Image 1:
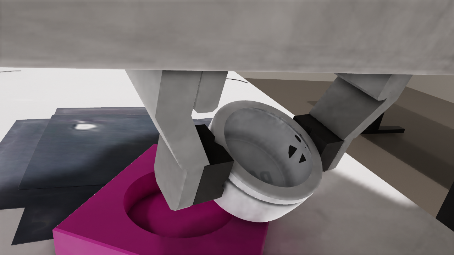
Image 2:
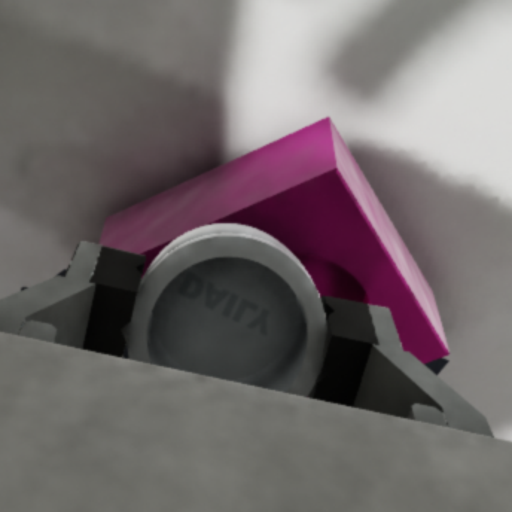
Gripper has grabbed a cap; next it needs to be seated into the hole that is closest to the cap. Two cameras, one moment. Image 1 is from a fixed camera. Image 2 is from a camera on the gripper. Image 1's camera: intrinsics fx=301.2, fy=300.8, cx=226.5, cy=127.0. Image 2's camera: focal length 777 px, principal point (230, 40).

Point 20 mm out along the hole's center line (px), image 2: (288, 386)
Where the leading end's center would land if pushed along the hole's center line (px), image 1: (239, 205)
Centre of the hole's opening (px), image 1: (181, 197)
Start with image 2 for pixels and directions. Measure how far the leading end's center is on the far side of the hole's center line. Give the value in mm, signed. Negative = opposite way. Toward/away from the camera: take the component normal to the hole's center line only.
-17.5
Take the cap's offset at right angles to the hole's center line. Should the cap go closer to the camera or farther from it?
Farther
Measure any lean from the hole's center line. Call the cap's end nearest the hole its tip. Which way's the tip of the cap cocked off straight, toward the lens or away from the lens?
Away
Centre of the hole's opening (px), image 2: (285, 319)
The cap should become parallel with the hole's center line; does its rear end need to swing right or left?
Left
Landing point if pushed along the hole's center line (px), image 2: (227, 263)
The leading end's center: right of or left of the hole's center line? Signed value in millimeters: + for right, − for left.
-14.3
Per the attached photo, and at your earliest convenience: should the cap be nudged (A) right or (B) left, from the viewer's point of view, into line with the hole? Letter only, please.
A
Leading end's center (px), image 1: (245, 174)
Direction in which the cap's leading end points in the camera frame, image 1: [-0.38, 0.64, 0.67]
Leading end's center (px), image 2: (224, 306)
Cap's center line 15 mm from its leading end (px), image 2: (227, 330)
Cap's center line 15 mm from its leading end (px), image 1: (264, 150)
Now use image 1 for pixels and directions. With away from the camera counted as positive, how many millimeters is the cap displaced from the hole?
-1.2 mm
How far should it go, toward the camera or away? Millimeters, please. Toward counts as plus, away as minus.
-1.2 mm
